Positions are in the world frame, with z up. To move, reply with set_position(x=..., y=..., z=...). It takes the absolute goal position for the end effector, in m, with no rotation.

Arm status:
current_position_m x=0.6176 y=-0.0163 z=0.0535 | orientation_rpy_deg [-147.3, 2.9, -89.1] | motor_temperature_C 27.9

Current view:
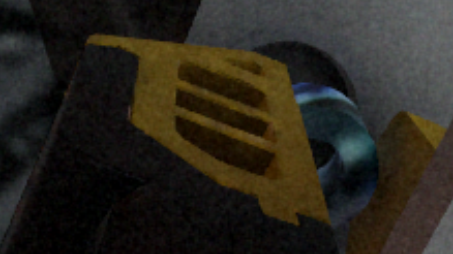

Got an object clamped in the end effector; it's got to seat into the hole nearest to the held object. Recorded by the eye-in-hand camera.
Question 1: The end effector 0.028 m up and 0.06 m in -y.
set_position(x=0.6176, y=-0.0763, z=0.0815)
